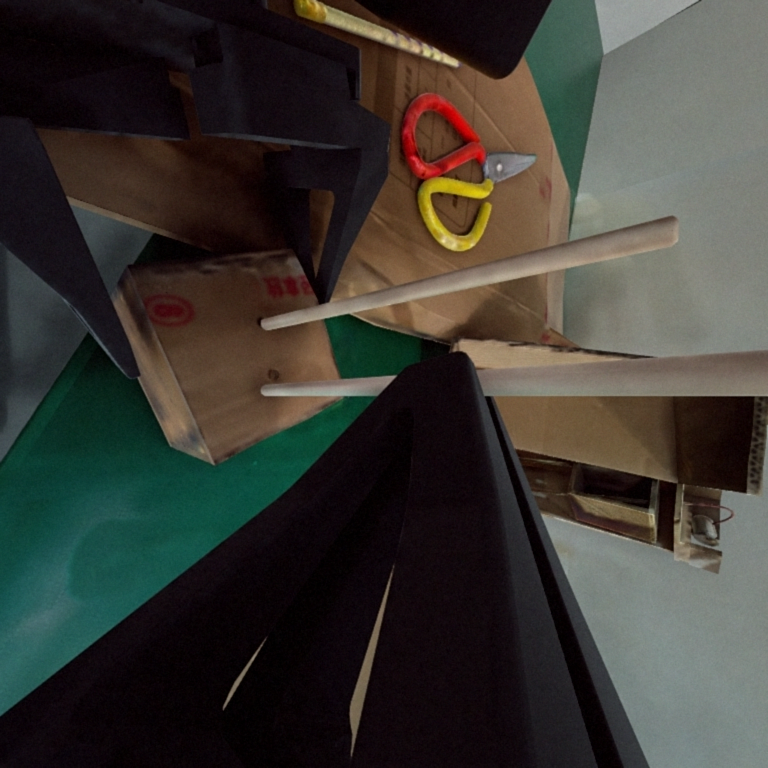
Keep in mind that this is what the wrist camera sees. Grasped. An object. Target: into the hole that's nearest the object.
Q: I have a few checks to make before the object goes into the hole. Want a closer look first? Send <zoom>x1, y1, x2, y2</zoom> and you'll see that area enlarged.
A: <zoom>230, 330, 330, 430</zoom>
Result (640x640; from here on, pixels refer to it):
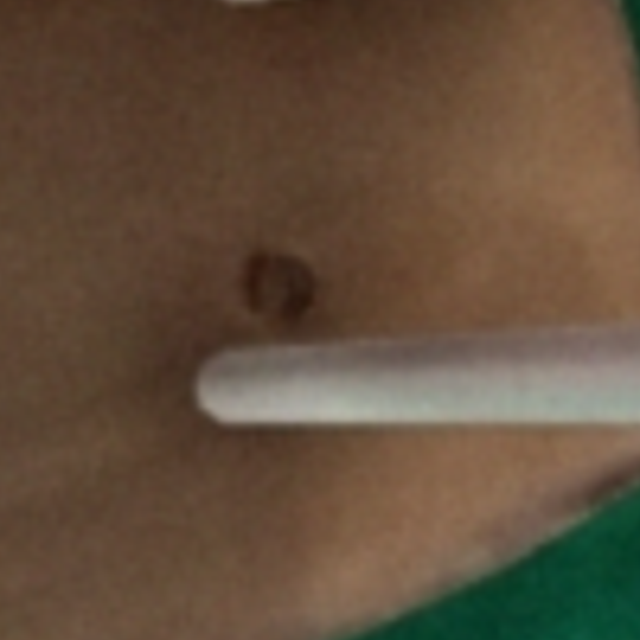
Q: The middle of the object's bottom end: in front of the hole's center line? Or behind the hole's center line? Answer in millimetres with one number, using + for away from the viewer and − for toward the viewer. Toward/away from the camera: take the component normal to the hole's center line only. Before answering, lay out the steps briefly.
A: Leading end at x=228, y=386, hole at x=286, y=286
Gap along the axis ≈ 3.1 mm
Pushed straight in, it lands at x=208, y=384
Its miss has a component of 75.6 px toward the viewer
Scale that way ≈ 13.84 px/mm
Offset = 75.6 / 13.84 = 5.5 mm
Answer: -5.5
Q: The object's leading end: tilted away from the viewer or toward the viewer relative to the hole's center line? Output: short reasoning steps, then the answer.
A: If it were straight, the object would be seen about 25° from end-on
It's seen about 20° from end-on
Its back end leans 25 - 20 = 5° toward the viewer, so its leading end points away from the viewer
Answer: away
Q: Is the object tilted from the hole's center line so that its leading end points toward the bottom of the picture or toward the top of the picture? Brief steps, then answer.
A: Leading end at x=228, y=386
30 mm back along its center line: x=420, y=379
If it were straight, that would be at x=464, y=401
The difference has a component of 22.0 px toward the top of the picture
At about 17.66 px/mm, that's 22.0 / 17.66 = 1.2 mm
Its back end leans asin(1.2 / 30) = 2° that way, so its leading end points toward the bottom of the picture
Answer: down
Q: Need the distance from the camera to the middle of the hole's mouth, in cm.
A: 15.2 cm
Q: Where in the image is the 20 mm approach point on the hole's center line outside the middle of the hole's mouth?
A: x=434, y=284
